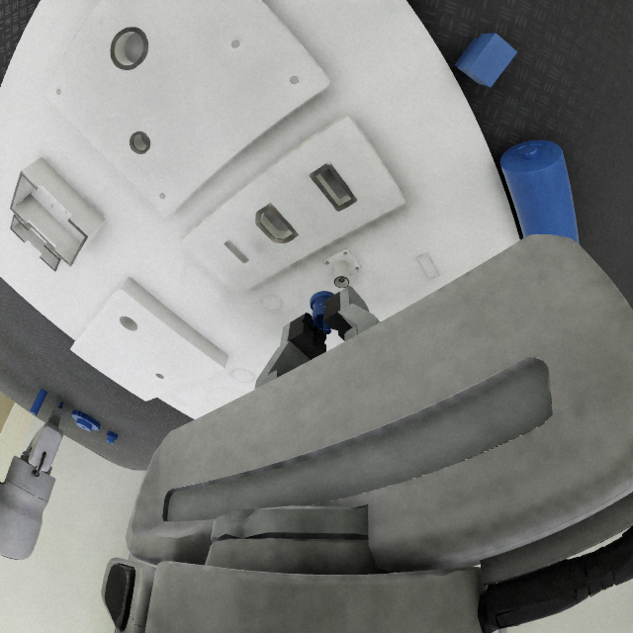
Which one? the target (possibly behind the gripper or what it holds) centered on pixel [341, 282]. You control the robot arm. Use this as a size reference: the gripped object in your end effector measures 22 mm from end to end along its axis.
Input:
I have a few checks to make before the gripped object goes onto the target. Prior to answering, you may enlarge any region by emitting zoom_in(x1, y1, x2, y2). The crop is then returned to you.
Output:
zoom_in(280, 260, 380, 360)
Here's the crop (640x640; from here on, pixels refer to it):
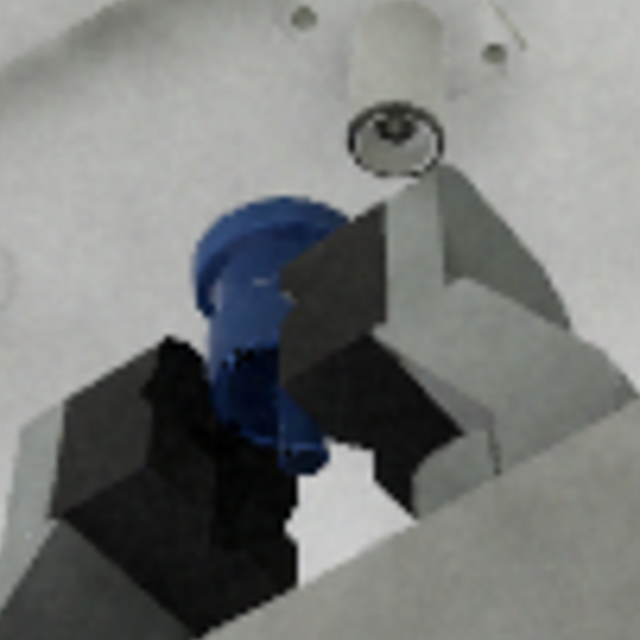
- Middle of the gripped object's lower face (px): (278, 259)
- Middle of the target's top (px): (395, 144)
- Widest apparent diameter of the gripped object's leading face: 177 px
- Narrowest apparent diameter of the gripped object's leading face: 128 px
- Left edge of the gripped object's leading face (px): (190, 262)
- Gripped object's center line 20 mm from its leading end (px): (302, 440)
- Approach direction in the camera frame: [0.08, -0.72, 0.69]
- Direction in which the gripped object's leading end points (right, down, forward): [-0.07, -0.72, 0.69]
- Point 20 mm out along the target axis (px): (388, 311)
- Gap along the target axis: 10.7 mm
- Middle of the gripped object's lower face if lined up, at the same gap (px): (392, 230)
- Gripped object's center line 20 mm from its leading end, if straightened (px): (260, 441)
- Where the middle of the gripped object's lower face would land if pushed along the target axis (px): (287, 173)
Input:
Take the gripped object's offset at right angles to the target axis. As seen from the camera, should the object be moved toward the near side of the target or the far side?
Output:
near
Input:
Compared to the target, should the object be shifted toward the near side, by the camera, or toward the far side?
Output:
Toward the near side, 4.1 mm.
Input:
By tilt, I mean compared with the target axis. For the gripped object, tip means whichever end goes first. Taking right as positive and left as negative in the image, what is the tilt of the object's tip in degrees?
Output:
-9°
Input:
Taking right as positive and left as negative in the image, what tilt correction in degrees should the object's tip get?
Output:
9°
